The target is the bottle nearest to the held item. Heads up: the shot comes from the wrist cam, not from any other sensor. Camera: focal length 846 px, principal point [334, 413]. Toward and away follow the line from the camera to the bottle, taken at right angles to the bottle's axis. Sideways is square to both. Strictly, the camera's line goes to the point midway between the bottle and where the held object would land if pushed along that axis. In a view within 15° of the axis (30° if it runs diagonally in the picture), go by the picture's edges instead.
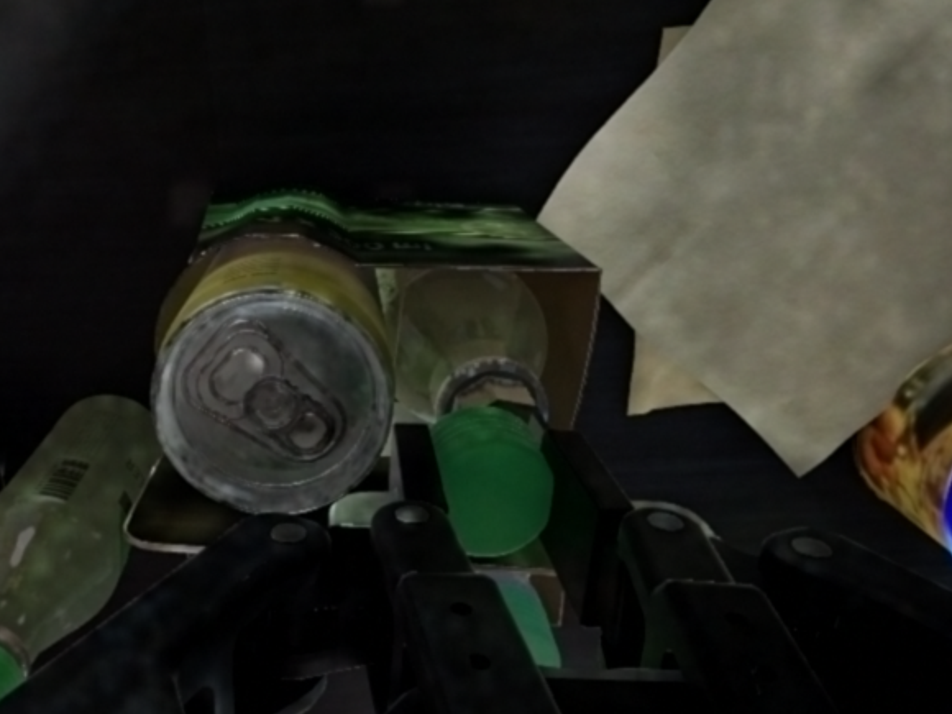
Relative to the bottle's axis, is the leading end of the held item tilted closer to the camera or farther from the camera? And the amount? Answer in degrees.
closer, 0.3 deg
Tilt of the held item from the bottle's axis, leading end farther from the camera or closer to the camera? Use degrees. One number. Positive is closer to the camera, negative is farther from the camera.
0.3
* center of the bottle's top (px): [505, 443]
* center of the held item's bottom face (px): [475, 460]
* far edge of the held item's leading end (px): [495, 510]
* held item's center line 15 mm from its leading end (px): [487, 493]
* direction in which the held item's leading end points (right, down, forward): [0.00, -0.38, 0.93]
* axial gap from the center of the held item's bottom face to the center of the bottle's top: 3 mm
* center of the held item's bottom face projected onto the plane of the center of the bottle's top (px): [473, 454]
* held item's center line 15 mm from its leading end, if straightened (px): [486, 493]
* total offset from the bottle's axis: 7 mm
